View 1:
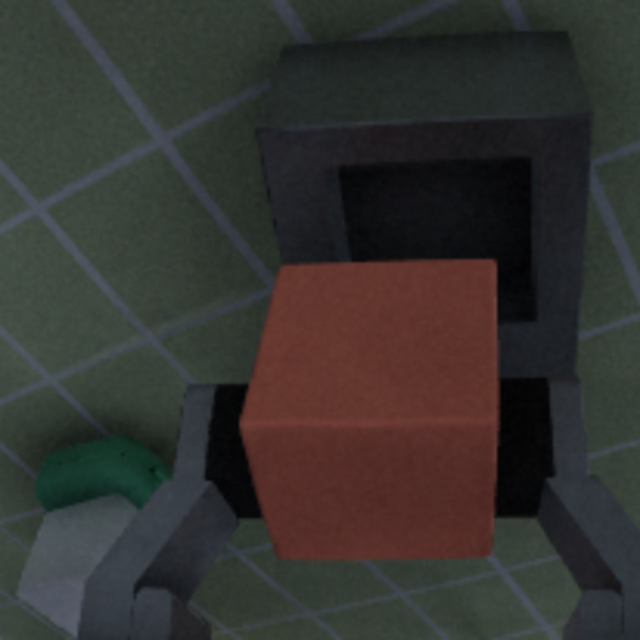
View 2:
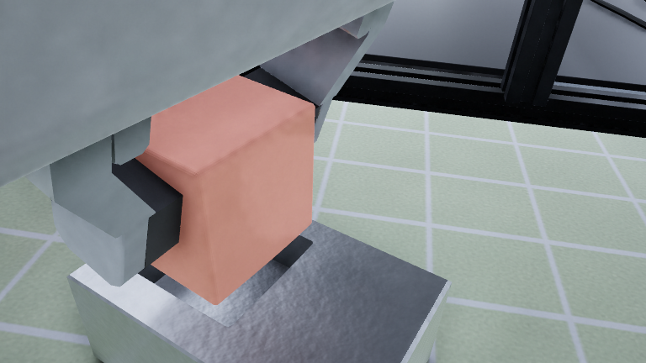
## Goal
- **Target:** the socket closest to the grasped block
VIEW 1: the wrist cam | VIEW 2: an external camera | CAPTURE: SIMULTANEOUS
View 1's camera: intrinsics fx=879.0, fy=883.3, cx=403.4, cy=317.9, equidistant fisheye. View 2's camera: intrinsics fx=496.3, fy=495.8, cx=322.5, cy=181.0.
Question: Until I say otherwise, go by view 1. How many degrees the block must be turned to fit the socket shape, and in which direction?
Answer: 2° counterclockwise
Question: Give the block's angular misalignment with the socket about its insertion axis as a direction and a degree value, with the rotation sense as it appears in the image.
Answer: clockwise 2 deg
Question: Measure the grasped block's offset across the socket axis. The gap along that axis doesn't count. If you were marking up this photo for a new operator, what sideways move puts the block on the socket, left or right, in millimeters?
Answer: Right, 7.4 mm
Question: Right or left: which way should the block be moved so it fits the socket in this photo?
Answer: right
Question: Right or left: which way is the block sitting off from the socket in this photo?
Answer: left
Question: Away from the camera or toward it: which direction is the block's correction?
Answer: Toward the camera.
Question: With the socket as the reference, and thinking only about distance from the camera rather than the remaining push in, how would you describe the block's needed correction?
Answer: Closer to the camera
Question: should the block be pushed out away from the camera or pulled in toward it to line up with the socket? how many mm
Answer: pulled in toward the camera, 6.3 mm
